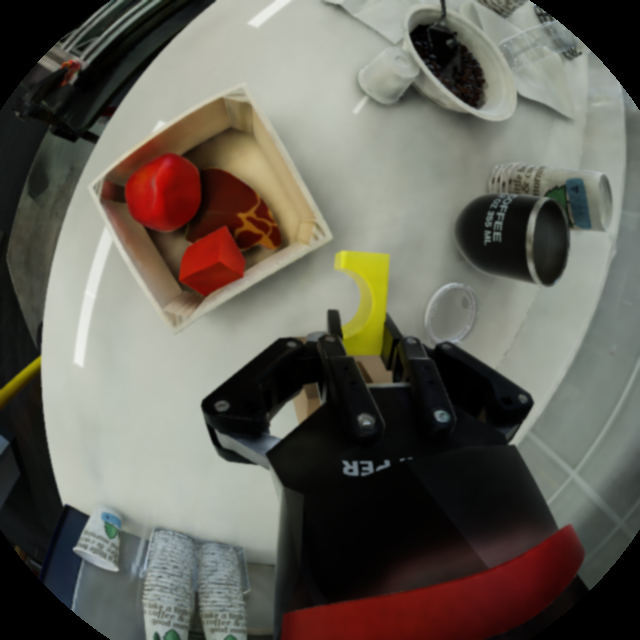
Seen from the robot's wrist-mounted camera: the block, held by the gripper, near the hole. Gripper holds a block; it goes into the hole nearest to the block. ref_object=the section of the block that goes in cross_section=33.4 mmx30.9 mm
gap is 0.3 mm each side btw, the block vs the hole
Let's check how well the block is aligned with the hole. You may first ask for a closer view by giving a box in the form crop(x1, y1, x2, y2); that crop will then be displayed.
crop(240, 230, 470, 460)
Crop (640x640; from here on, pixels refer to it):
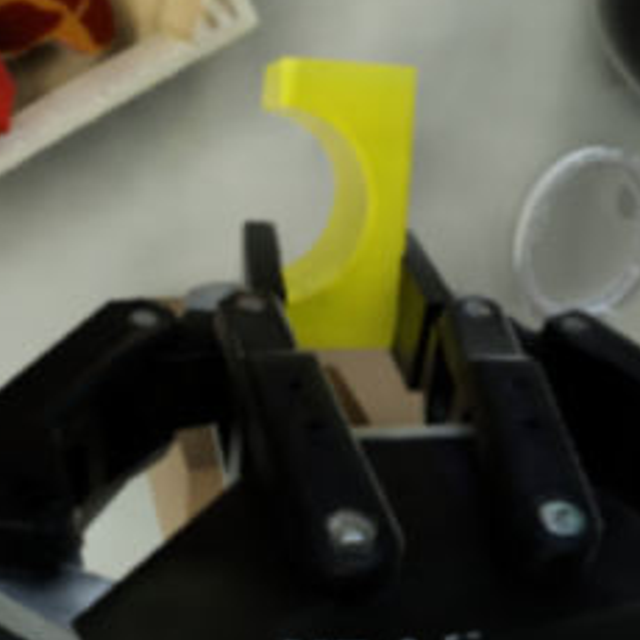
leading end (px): [323, 330]
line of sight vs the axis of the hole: 60°
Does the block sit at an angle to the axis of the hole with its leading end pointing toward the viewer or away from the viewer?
toward
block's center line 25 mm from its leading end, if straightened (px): [333, 229]
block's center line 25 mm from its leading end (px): [331, 225]
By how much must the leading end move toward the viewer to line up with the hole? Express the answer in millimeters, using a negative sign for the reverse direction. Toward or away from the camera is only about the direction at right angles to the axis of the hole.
-15
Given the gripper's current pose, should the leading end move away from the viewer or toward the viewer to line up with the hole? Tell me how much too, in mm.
away, 15 mm
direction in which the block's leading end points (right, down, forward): [-0.05, 0.99, 0.15]
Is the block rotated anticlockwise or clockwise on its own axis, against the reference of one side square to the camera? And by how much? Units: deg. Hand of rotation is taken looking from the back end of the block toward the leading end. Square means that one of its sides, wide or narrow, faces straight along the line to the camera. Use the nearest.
anticlockwise, 12°
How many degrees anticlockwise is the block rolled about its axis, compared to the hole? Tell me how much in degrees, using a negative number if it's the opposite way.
-11
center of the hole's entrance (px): [302, 398]
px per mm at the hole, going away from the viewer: 1.8
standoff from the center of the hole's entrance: 28 mm
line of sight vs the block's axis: 75°
